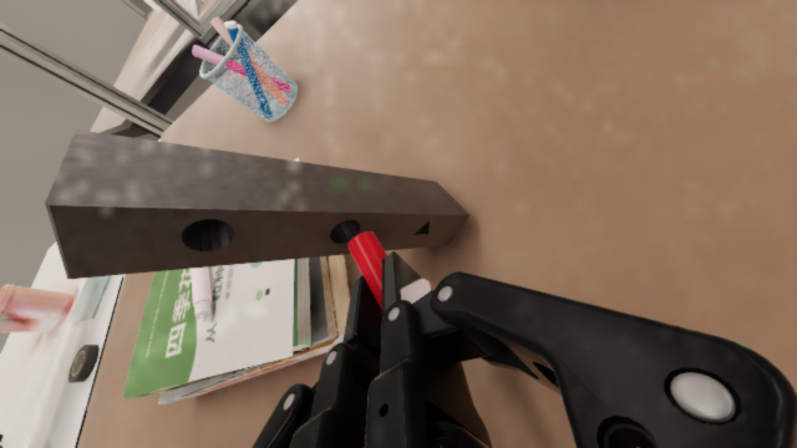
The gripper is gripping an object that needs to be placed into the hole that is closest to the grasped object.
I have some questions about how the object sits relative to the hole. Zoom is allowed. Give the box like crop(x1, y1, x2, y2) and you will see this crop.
crop(270, 170, 400, 300)
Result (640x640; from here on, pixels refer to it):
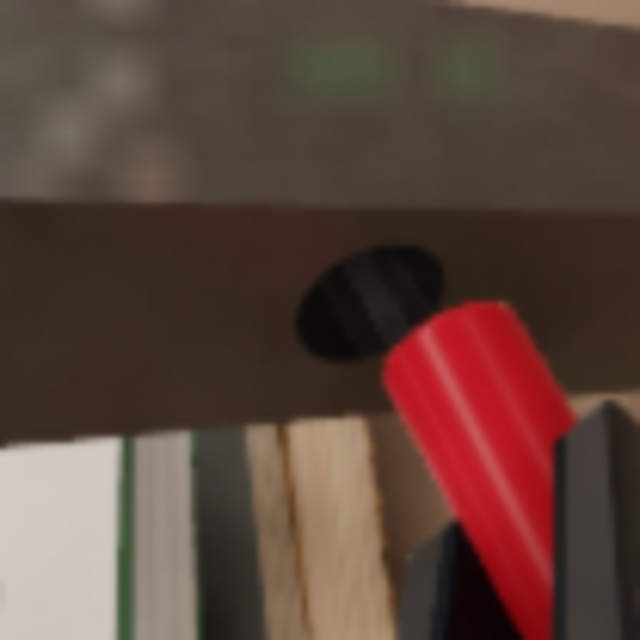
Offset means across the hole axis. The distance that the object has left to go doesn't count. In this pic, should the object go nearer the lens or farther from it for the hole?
Farther
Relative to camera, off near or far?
Near
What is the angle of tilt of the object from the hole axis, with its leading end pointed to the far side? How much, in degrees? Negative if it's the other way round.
-11
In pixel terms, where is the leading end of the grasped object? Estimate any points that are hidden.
(446, 340)
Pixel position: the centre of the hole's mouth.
(372, 304)
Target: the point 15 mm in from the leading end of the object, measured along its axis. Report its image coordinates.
(514, 461)
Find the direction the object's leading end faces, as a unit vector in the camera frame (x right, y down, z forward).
[-0.50, -0.77, 0.40]
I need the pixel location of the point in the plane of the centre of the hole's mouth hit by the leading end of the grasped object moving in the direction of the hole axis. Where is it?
(401, 265)
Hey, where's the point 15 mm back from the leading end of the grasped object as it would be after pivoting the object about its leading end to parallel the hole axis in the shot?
(510, 448)
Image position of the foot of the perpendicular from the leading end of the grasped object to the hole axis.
(415, 380)
